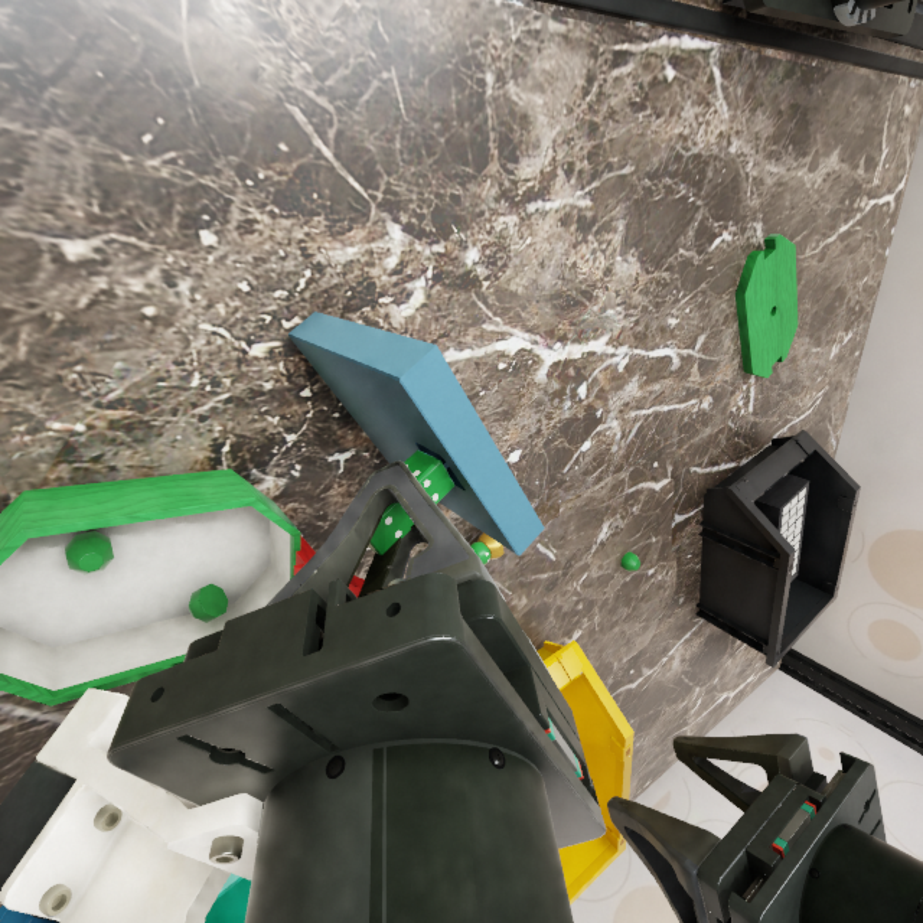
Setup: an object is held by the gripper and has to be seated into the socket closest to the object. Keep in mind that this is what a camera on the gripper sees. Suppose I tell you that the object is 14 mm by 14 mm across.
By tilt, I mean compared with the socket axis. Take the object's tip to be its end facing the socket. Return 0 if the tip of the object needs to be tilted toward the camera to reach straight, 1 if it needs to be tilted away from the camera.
0
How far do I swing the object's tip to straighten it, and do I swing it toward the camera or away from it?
6°, toward the camera
